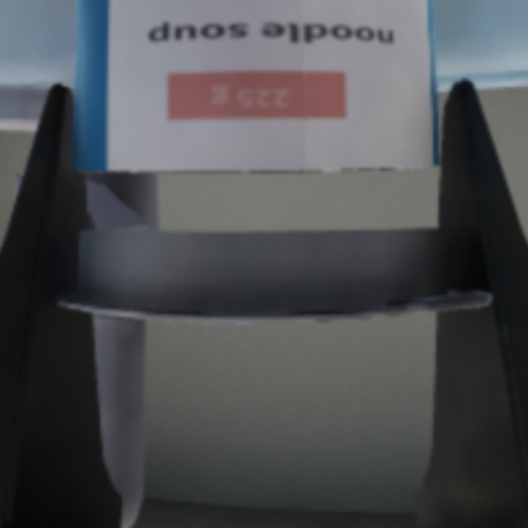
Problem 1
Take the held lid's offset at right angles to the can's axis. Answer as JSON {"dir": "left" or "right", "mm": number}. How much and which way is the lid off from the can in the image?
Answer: {"dir": "right", "mm": 0.8}
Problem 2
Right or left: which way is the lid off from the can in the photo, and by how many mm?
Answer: Right, 0.8 mm
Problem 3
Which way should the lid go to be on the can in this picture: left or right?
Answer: left
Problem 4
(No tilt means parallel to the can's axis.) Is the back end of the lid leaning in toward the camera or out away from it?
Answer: toward
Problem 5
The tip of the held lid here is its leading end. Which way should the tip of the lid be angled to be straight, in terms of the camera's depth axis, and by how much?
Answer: Toward the camera, 5°
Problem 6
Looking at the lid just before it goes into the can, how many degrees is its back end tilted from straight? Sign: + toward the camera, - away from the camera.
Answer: +5°
